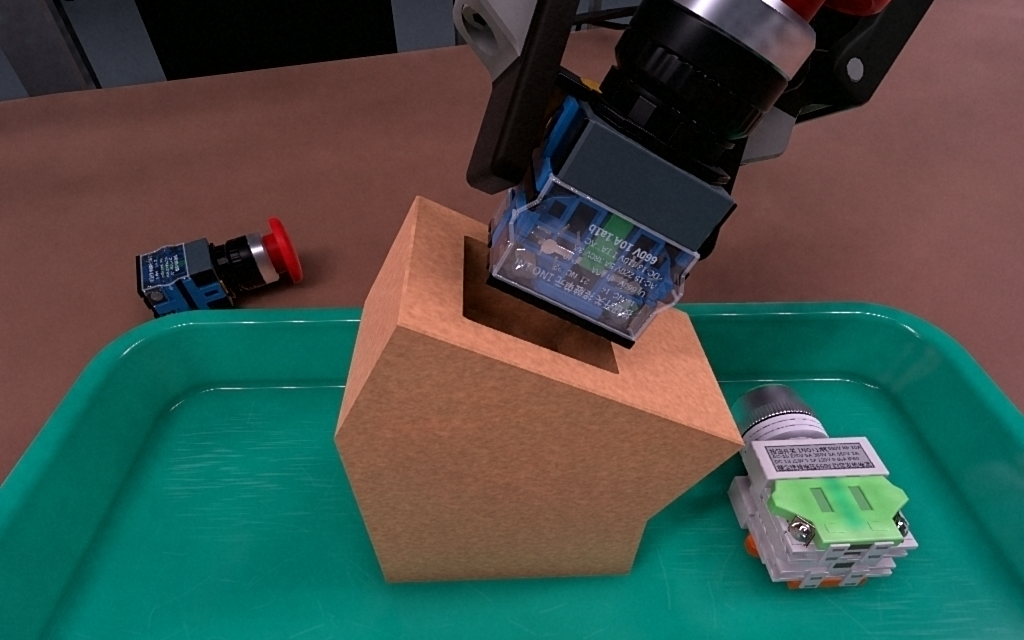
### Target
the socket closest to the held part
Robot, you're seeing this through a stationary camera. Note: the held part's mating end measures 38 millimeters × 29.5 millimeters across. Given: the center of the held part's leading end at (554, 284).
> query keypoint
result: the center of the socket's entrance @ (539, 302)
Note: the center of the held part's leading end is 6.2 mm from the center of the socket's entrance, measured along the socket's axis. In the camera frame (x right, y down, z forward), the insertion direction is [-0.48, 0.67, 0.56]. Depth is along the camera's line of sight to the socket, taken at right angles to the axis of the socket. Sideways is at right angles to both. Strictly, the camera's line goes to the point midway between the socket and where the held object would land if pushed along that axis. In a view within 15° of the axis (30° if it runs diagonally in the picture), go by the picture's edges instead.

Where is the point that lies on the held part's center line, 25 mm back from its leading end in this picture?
(617, 189)

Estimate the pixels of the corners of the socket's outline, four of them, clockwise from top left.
(464, 234), (597, 291), (620, 375), (462, 317)

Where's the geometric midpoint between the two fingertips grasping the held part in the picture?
(585, 230)

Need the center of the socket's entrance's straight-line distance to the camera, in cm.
13.0 cm

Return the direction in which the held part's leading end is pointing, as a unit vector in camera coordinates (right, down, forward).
[-0.47, 0.74, 0.47]

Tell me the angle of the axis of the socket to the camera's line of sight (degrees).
59

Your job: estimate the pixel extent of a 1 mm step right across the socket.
4.3

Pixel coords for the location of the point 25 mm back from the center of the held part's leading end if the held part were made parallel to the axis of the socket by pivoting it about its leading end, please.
(620, 196)

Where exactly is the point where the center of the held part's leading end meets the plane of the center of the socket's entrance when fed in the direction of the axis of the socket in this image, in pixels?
(540, 303)

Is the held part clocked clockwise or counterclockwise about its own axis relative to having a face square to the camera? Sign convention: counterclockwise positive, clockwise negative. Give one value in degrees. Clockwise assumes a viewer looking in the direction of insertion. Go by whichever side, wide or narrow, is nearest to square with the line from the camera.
20

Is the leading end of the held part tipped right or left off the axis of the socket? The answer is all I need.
right

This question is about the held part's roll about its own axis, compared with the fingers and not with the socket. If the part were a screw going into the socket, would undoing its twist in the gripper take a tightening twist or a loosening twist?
It would take a loosening twist of 7 degrees.

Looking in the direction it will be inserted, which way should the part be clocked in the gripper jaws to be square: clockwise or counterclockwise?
Counterclockwise

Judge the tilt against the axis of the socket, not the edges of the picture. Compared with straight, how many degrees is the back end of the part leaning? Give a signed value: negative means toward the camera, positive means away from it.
+6°

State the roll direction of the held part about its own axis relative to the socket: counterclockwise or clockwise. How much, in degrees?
6° clockwise
